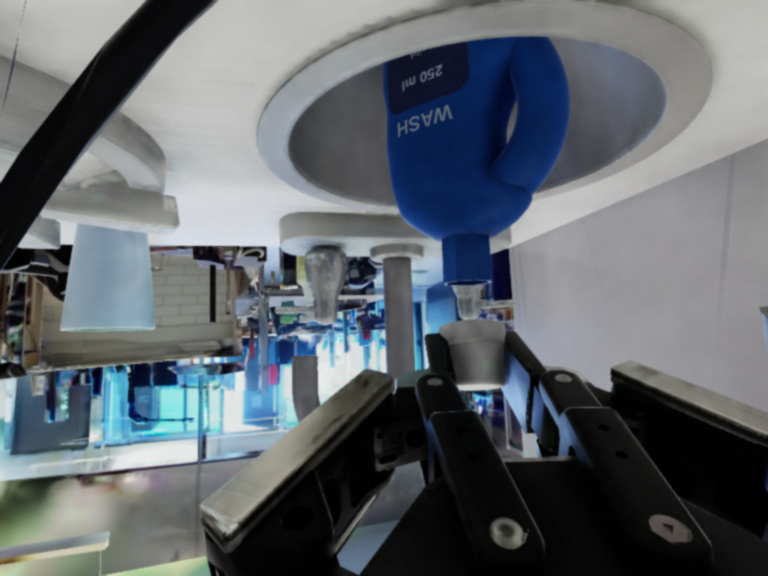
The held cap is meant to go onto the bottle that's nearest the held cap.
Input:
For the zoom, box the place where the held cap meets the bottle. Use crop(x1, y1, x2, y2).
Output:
crop(390, 220, 570, 400)
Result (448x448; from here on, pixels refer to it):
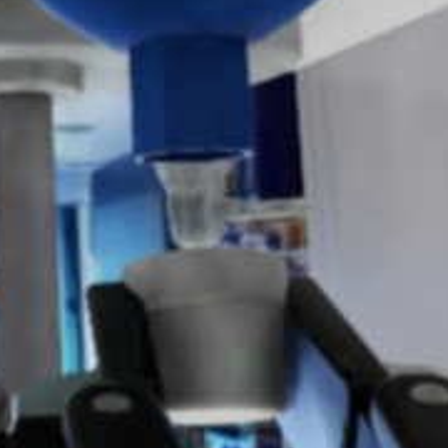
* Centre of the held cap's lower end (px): (201, 267)
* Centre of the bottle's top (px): (193, 157)
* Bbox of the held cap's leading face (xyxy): [120, 246, 285, 286]
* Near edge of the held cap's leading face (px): (200, 246)
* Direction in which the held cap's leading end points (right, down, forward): [-0.01, -0.94, 0.33]
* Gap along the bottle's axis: 18.1 mm
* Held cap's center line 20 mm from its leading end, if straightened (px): (209, 397)
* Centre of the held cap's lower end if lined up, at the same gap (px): (199, 268)
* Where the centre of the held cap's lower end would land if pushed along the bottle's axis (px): (195, 153)
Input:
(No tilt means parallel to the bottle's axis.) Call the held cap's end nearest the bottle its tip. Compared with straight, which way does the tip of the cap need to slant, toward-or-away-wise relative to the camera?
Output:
Toward the camera
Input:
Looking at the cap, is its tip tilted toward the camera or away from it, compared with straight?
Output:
away
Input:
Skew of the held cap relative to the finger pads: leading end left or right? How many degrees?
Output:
Right, 1 degree
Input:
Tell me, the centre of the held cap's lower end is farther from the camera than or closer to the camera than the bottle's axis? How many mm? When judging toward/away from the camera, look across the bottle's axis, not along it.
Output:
Hard to tell from this view: somewhere between 14.0 mm closer and 1.0 mm farther. A closer look or another angle would help.
